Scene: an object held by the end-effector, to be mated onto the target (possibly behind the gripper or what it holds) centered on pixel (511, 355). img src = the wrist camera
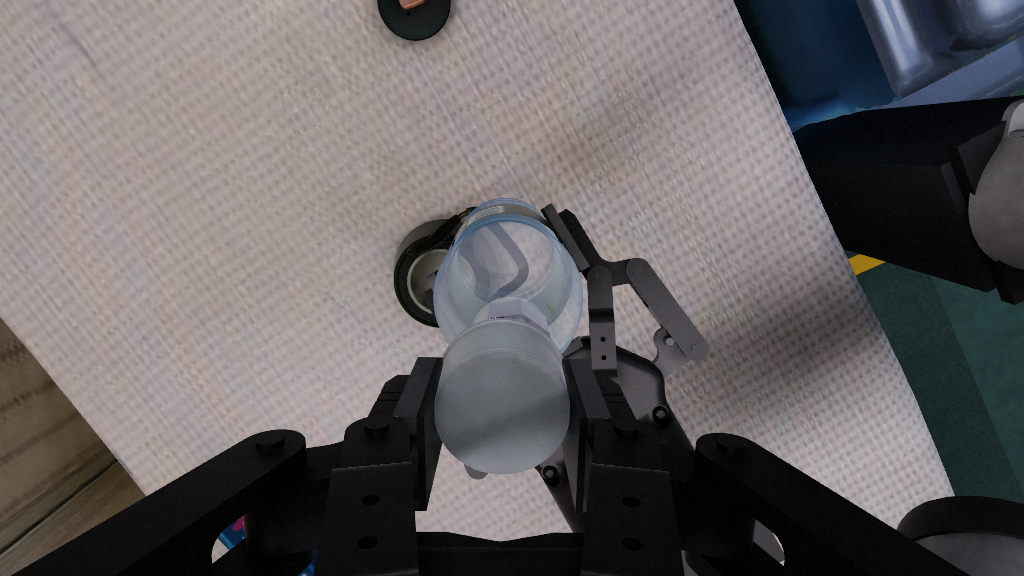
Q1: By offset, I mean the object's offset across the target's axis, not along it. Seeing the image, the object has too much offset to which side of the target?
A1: The left
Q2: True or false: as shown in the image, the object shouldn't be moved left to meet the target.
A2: True
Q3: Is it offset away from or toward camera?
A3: Toward
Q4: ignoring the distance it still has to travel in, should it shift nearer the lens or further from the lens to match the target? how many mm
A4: further from the lens, 2 mm
